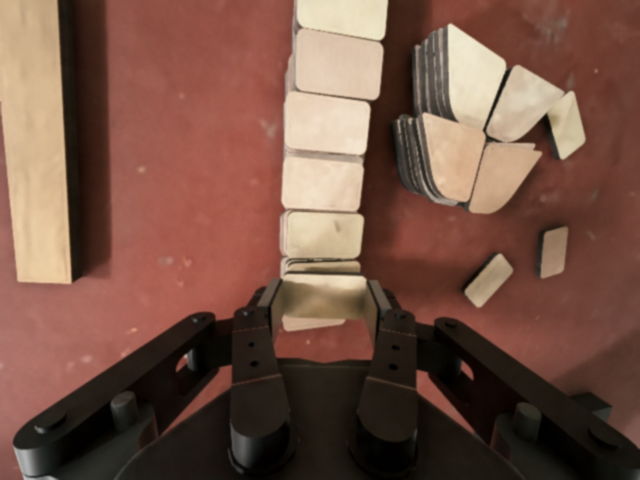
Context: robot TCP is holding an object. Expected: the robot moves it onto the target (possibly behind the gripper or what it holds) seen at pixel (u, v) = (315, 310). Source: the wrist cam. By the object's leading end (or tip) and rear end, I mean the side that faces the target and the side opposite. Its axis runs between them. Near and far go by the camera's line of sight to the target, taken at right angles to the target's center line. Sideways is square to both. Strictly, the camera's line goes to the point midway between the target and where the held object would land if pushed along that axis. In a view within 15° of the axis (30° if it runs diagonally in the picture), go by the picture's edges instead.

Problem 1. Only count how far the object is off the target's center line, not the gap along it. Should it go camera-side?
No.
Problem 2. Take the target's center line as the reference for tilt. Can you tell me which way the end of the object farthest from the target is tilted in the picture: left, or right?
Left
